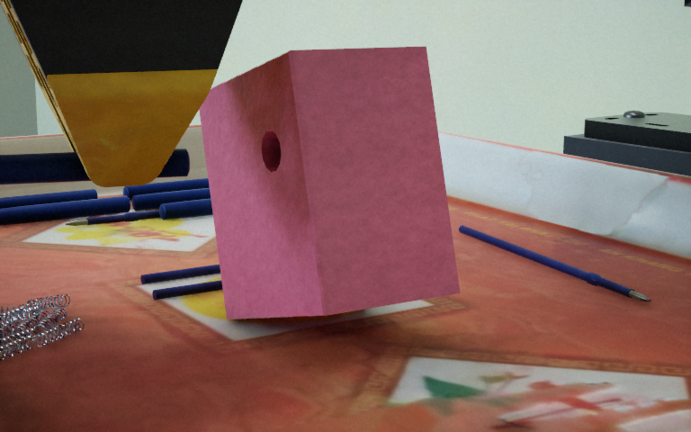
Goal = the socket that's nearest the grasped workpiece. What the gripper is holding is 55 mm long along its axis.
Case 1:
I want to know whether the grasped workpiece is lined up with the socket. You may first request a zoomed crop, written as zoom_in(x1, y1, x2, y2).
zoom_in(150, 70, 320, 240)
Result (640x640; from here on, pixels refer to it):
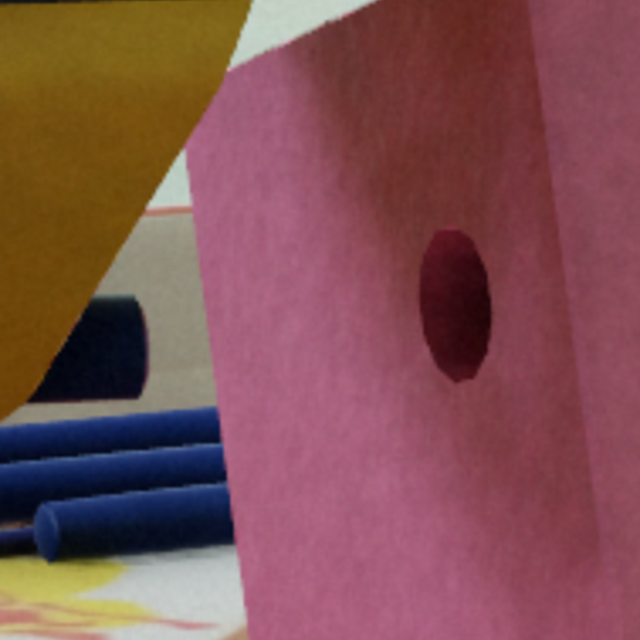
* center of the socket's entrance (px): x=454, y=304
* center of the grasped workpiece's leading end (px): x=141, y=346
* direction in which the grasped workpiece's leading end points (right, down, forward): [0.94, -0.06, 0.33]
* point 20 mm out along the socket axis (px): x=178, y=326
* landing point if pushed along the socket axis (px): x=437, y=322
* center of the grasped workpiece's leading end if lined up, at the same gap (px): x=157, y=328

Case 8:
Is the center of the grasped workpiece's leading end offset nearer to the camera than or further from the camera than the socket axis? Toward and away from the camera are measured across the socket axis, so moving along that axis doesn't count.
further

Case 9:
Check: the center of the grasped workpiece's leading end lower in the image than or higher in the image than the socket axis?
lower

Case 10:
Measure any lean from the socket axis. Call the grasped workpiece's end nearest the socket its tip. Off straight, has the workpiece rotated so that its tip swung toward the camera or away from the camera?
Toward the camera

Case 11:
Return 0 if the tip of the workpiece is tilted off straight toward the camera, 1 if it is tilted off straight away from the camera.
0
